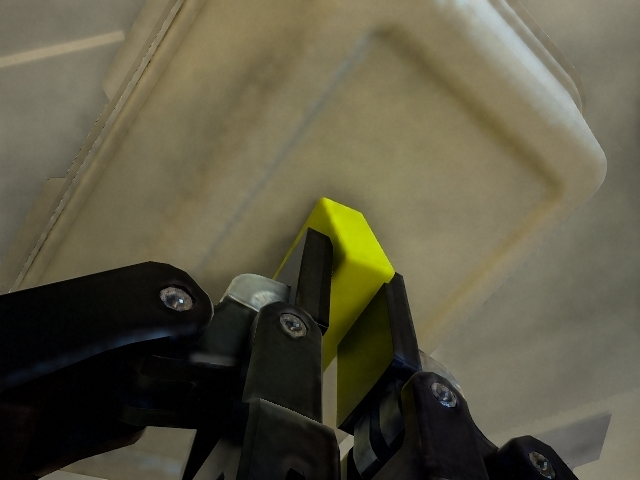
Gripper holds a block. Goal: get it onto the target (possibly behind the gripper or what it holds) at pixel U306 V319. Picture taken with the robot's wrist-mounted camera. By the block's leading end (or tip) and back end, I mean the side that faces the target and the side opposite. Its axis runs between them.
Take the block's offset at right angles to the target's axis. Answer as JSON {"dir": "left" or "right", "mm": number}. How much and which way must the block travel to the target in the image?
{"dir": "right", "mm": 0.9}
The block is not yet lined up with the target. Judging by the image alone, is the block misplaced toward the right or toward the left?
Toward the left
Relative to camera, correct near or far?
Far
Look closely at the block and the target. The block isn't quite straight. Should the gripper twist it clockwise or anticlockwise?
clockwise
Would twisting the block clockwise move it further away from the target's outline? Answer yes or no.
No
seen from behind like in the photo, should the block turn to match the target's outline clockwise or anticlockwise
clockwise
